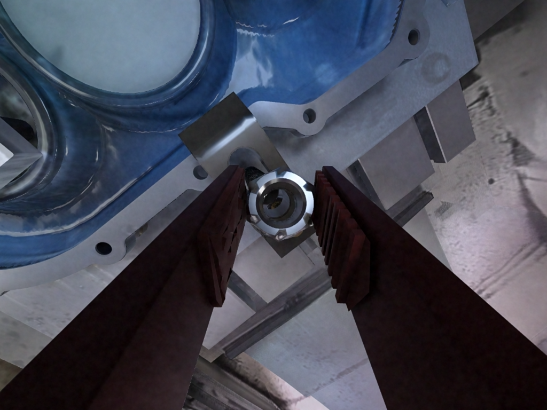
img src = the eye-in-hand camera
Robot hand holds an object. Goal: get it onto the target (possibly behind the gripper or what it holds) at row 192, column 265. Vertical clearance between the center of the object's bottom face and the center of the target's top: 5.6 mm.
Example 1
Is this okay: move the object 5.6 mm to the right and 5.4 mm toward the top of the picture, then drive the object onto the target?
No. That move goes the wrong way. Tilt the object's back end 11 degrees to the right and 17 degrees toward the bottom of the picture, pivoting on its leading end. Shift the object 5.6 mm to the left and 5.4 mm toward the top of the picture. Then slide it straight on.
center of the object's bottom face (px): [279, 205]
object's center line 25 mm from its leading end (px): [281, 203]
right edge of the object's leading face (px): [312, 203]
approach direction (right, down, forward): [-0.19, -0.26, 0.95]
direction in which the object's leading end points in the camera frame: [0.00, 0.03, 1.00]
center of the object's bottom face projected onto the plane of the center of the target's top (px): [276, 202]
